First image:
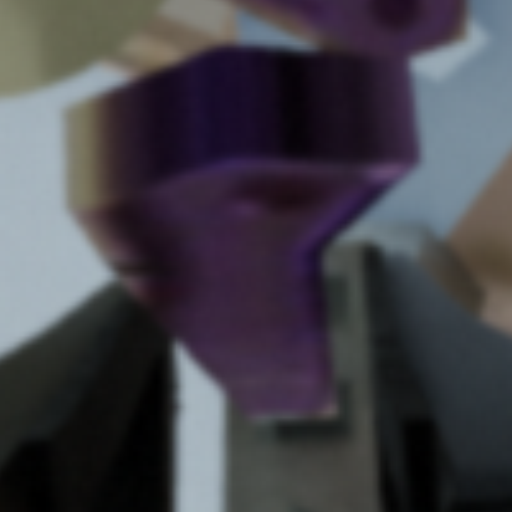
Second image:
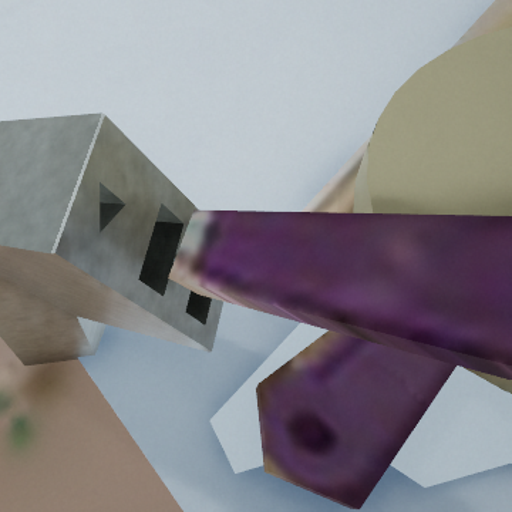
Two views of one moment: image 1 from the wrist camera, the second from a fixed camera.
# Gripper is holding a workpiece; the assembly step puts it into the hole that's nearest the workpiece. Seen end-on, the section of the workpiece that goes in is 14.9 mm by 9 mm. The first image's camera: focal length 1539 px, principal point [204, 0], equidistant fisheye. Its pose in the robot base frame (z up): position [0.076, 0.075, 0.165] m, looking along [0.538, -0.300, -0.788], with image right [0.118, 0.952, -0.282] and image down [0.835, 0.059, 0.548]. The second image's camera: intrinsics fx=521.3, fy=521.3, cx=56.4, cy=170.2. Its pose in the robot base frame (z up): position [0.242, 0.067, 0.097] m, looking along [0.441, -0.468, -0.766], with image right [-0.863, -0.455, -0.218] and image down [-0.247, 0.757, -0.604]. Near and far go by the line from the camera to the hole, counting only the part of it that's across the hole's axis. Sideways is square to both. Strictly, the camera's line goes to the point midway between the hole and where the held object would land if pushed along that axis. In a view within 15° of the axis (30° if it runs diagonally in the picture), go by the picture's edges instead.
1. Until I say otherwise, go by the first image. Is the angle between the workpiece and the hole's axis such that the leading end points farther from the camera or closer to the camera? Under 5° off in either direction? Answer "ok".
farther
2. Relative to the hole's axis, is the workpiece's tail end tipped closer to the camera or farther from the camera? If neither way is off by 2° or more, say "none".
closer
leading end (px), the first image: [292, 391]
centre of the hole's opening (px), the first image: [303, 412]
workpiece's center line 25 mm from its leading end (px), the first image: [279, 363]
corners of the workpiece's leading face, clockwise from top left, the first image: [247, 367], [333, 360], [337, 415], [251, 422]
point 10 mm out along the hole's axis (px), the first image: [293, 390]
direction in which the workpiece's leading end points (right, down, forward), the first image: [0.13, 0.41, 0.90]
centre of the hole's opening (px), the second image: [162, 249]
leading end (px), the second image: [194, 252]
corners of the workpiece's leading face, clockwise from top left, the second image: [190, 209], [218, 228], [198, 294], [168, 278]
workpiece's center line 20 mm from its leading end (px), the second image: [292, 266]
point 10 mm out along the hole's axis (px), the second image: [209, 256]
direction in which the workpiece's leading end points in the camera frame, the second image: [-0.56, 0.01, 0.83]
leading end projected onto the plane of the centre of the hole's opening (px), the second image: [166, 248]
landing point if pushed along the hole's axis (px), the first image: [298, 405]
